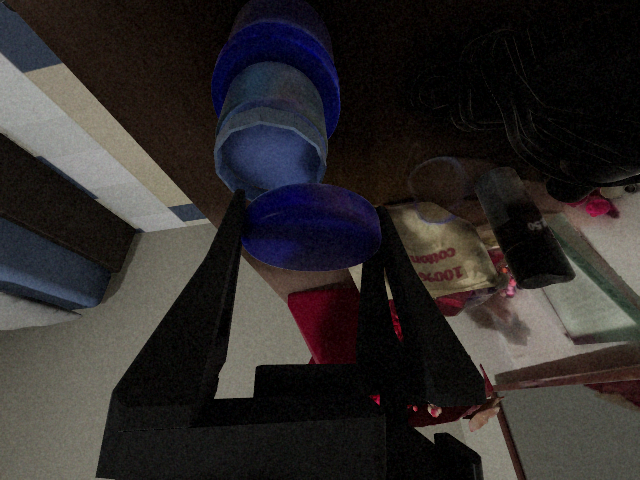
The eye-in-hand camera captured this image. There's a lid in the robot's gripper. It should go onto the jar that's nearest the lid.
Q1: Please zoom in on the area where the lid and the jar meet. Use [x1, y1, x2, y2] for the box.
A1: [170, 80, 480, 390]
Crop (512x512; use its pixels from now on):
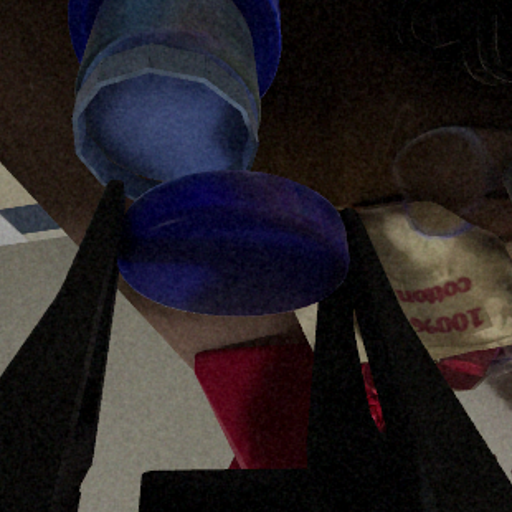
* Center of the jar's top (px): [167, 150]
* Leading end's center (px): [232, 236]
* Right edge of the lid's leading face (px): [336, 240]
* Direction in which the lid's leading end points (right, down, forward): [-0.02, -0.88, 0.47]
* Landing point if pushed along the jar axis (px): [230, 161]
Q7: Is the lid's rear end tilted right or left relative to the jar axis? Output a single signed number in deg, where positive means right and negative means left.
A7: -1
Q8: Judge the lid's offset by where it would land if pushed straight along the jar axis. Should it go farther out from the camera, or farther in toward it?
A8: Farther in toward the camera, 3 mm.
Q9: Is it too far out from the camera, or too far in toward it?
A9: Too far out from the camera, 3 mm.
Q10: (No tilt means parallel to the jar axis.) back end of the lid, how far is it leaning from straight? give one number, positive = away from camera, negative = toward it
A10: +4°
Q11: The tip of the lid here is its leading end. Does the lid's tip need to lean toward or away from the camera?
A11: It needs to lean away from the camera.
